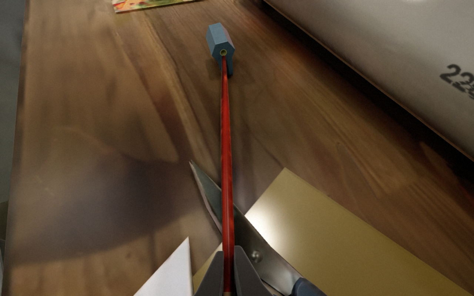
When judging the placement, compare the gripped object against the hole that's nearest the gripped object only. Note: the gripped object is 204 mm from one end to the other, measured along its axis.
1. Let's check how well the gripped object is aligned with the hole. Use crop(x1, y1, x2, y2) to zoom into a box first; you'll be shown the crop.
crop(180, 10, 280, 110)
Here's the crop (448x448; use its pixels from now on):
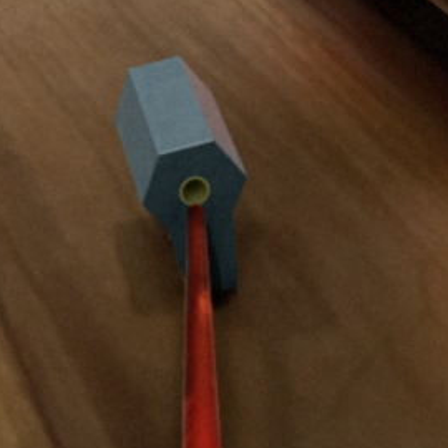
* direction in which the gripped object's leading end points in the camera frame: [-0.04, -0.82, 0.58]
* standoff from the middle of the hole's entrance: 2.1 mm
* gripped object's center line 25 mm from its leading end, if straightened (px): (224, 286)

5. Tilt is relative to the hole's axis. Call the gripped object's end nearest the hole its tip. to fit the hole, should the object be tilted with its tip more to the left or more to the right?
left

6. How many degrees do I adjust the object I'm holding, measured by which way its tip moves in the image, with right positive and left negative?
-11°
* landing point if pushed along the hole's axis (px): (193, 203)
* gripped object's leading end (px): (195, 209)

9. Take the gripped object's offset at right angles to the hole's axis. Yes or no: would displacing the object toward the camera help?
Yes

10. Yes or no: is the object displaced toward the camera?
No
